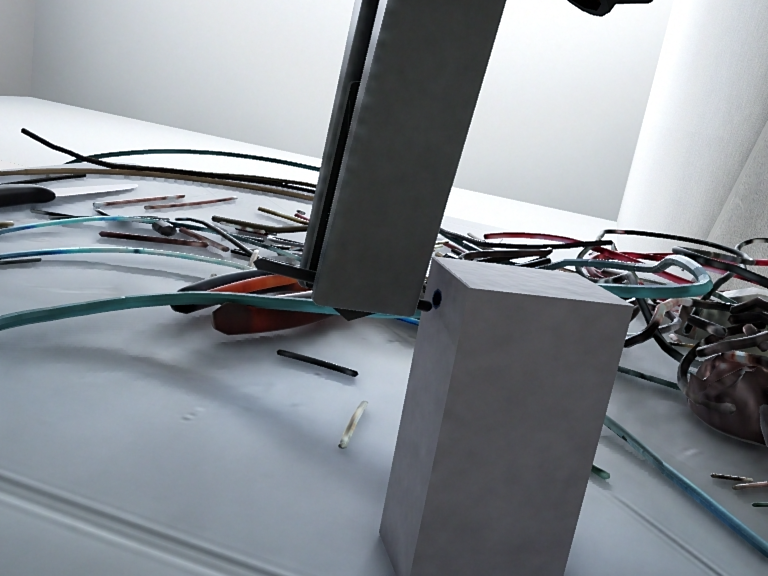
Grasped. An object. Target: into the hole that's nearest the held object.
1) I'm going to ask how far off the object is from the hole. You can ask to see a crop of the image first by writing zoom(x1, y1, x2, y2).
zoom(380, 250, 480, 350)
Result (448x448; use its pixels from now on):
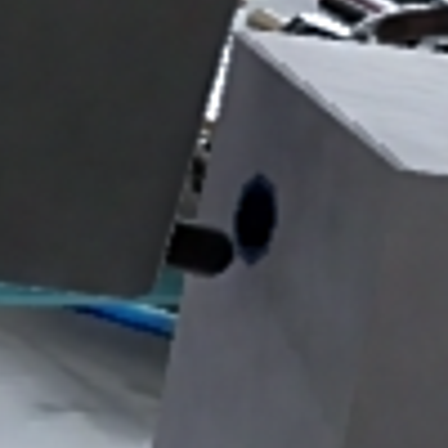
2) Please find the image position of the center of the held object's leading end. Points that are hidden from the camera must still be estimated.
(235, 259)
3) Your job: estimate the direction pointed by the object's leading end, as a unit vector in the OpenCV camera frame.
[0.88, 0.23, 0.42]
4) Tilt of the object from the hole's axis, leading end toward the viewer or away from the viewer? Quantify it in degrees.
away, 10°
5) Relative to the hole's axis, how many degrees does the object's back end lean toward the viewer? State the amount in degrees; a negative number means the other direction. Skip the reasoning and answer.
10
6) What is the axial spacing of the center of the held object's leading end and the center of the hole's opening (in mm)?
1.3 mm
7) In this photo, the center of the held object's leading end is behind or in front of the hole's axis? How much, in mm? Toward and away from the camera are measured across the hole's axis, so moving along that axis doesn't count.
in front, 1.0 mm
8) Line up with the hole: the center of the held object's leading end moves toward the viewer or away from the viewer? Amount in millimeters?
away, 1.0 mm
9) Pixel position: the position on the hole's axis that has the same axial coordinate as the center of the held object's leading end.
(234, 217)
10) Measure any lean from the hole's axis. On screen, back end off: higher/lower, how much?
Higher, 8°
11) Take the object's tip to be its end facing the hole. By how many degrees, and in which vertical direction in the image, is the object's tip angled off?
8° down
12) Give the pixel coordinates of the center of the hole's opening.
(254, 219)
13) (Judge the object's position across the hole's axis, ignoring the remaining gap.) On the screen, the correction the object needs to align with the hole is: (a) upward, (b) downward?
(a) upward
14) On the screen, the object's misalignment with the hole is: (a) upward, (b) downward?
(b) downward
